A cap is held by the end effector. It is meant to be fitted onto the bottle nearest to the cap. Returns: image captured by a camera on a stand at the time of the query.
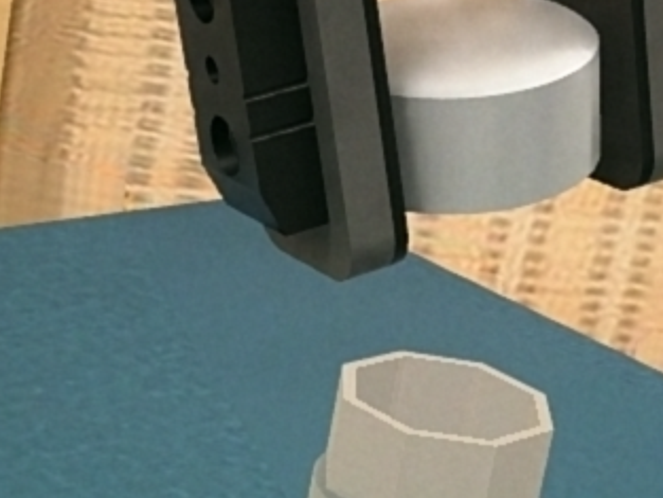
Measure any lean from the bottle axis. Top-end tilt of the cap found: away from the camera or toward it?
The top end is tilted 10° toward the camera.

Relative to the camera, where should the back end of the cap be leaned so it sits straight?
Away from the camera

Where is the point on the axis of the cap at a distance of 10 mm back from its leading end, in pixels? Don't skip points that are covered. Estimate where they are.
(457, 68)

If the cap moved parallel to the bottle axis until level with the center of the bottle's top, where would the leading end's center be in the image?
(418, 374)

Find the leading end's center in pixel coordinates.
(461, 153)

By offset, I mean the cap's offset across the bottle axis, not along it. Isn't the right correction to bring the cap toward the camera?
Yes

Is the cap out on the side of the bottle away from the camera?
Yes

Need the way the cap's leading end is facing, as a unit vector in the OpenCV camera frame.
[0.02, 0.91, 0.42]

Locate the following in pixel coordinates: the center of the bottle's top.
(446, 396)

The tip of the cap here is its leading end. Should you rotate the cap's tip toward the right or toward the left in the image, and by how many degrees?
Toward the left, 12°
